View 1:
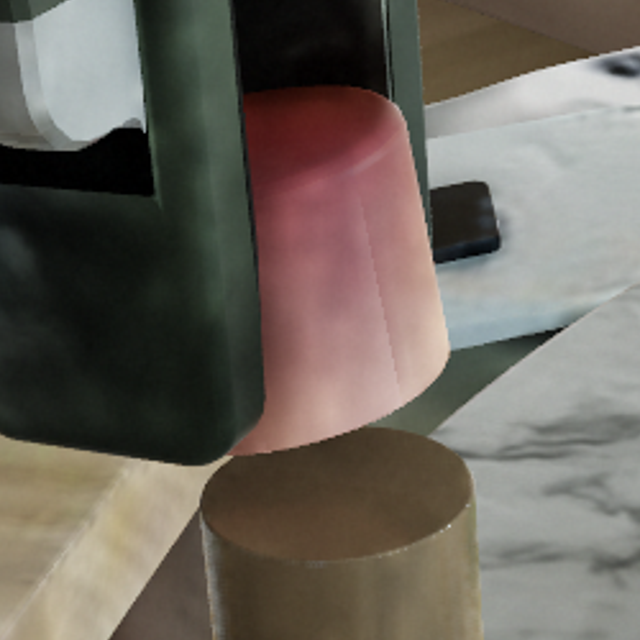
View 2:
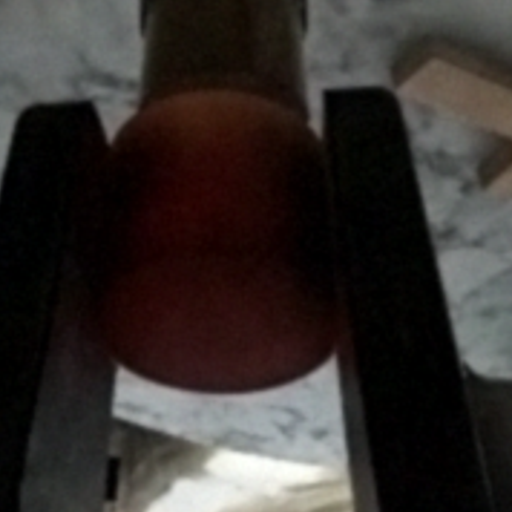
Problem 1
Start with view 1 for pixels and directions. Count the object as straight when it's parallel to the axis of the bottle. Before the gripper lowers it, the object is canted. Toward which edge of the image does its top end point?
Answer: Left
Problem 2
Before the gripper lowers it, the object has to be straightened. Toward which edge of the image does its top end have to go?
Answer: Right
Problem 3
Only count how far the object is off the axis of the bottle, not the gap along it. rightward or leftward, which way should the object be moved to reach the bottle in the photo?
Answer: rightward
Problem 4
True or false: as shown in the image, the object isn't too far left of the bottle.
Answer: False
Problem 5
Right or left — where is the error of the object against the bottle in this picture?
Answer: Left
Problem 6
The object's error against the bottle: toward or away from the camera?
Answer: Away
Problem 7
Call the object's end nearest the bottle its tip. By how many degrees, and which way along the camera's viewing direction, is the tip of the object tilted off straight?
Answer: 4° toward the camera
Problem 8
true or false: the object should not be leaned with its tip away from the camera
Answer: false
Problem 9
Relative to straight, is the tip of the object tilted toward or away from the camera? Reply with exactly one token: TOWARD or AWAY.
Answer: TOWARD
